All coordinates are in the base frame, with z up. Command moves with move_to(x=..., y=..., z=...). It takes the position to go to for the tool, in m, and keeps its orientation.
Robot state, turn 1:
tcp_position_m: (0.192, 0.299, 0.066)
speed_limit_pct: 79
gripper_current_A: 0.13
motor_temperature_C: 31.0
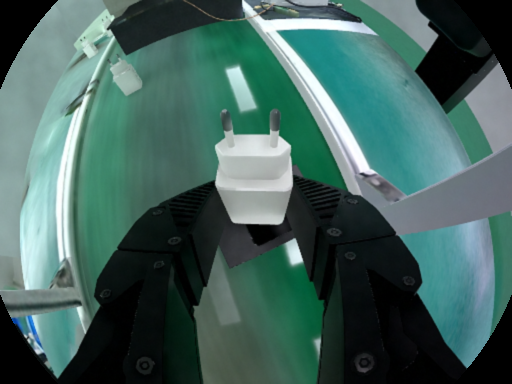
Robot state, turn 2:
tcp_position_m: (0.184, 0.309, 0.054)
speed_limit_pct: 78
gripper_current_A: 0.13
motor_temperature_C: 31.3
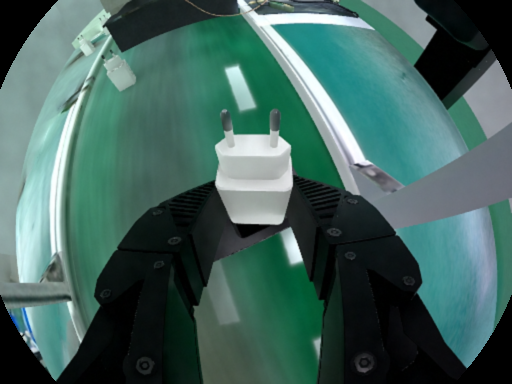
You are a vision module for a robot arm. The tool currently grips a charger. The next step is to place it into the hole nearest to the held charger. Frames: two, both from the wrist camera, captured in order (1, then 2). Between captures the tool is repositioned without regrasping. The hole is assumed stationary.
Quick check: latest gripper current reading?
0.13 A

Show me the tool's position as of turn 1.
(0.192, 0.299, 0.066)

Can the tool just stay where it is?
move_to(x=0.184, y=0.309, z=0.054)
